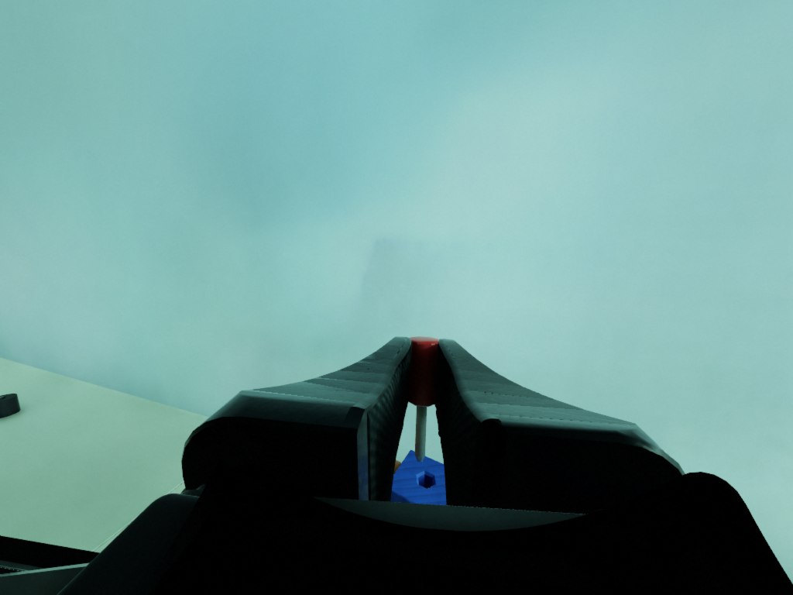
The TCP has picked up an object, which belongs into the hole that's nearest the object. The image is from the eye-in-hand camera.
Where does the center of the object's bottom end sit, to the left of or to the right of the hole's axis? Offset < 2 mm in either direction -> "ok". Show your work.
Bottom at [419, 460], hole at [425, 479]
Gap along the axis ≈ 6.4 mm
Pushed straight in, it lands at [419, 474]
Its miss has a component of 7.2 px to the left
Scale that way ≈ 2.58 px/mm
Offset = 7.2 / 2.58 = 2.8 mm
So: Left
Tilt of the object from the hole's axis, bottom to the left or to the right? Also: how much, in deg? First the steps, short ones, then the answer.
Bottom at [419, 460]
30 mm back along its center line: [422, 384]
If it were straight, that would be at [423, 390]
The difference has a component of 0.9 px to the left
At about 2.64 px/mm, that's 0.9 / 2.64 = 0.3 mm
Its top leans asin(0.3 / 30) = 1° that way, so its bottom points to the right
So: 1° right
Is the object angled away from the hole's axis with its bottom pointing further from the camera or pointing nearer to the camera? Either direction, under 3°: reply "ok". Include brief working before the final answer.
If it were straight, the object would be seen about 48° from end-on
It's seen about 57° from end-on
Its top leans 57 - 48 = 9° further from the camera, so its bottom points nearer to the camera
So: Nearer
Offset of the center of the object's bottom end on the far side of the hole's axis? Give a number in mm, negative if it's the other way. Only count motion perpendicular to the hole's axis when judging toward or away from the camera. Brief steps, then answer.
Bottom at [419, 460], hole at [425, 479]
Gap along the axis ≈ 6.4 mm
Pushed straight in, it lands at [419, 474]
Its miss has a component of 3.5 px further from the camera
Scale that way ≈ 2.18 px/mm
Offset = 3.5 / 2.18 = 1.6 mm
So: +1.6
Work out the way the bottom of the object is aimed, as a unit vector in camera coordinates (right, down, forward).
[-0.04, 1.00, 0.01]
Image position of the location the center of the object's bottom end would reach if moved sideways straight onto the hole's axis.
[426, 465]
